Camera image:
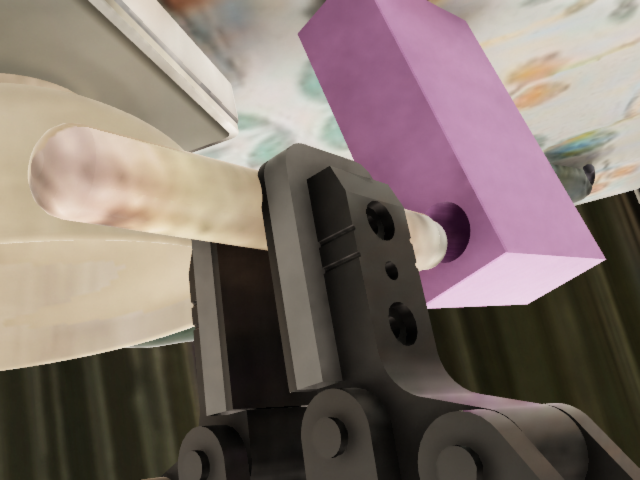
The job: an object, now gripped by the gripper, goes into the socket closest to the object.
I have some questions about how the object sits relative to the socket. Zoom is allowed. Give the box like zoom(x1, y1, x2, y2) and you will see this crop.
zoom(380, 170, 520, 310)
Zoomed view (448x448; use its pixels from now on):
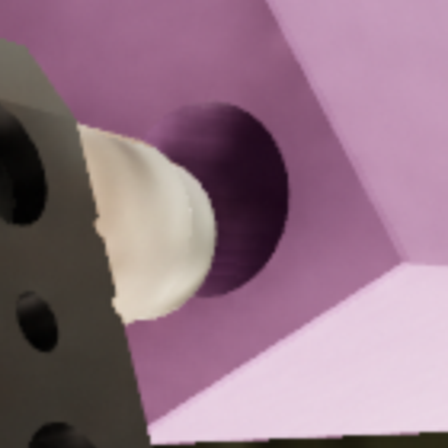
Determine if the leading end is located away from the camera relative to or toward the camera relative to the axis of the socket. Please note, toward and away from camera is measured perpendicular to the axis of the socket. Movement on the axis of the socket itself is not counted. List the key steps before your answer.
Leading end at [155, 241], socket at [203, 199]
Gap along the axis ≈ 2.2 mm
Pushed straight in, it lands at [173, 242]
Its miss has a component of 25.4 px away from the camera
Scale that way ≈ 12.15 px/mm
Offset = 25.4 / 12.15 = 2.1 mm
Answer: away
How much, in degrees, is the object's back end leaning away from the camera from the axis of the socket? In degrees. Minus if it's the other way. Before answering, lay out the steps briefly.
Leading end at [155, 241]
10 mm back along its center line: [68, 223]
If it were straight, that would be at [65, 234]
The difference has a component of 0.9 px toward the camera
At about 12.24 px/mm, that's 0.9 / 12.24 = 0.1 mm
Its back end leans asin(0.1 / 10) = 1° that way, so its leading end points away from the camera
Answer: -1
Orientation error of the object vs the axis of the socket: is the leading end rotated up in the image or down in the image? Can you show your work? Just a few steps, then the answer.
Leading end at [155, 241]
10 mm back along its center line: [68, 223]
If it were straight, that would be at [65, 234]
The difference has a component of 11.9 px up in the image
At about 15.36 px/mm, that's 11.9 / 15.36 = 0.8 mm
Its back end leans asin(0.8 / 10) = 5° that way, so its leading end points down in the image
Answer: down
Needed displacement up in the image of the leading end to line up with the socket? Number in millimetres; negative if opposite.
3.2
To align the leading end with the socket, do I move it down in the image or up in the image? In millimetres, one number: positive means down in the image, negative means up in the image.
-3.2
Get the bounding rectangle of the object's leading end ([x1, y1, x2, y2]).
[90, 161, 224, 321]
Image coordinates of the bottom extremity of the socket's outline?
[194, 297]
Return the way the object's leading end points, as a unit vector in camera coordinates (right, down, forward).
[0.69, 0.12, 0.72]
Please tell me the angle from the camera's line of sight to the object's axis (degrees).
35 deg
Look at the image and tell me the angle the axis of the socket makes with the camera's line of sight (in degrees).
34 deg
